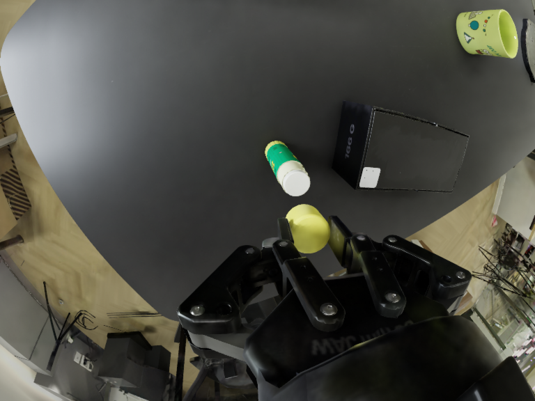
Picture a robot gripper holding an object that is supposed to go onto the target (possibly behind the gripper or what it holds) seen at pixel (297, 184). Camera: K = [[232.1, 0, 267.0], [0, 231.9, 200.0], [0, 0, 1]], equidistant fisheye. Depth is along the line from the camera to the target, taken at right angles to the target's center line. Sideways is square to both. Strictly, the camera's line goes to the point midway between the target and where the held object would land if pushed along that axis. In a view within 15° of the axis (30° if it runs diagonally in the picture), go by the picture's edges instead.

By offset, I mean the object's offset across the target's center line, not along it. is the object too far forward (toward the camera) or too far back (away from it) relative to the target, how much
too far back, 16.0 mm
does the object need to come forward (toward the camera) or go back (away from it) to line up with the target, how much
forward, 16.0 mm
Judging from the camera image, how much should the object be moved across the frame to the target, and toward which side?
11.6 mm toward the right
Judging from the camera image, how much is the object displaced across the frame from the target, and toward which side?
11.6 mm toward the left
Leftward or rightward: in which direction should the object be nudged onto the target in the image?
Rightward
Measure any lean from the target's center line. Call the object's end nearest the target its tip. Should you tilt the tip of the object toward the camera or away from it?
toward
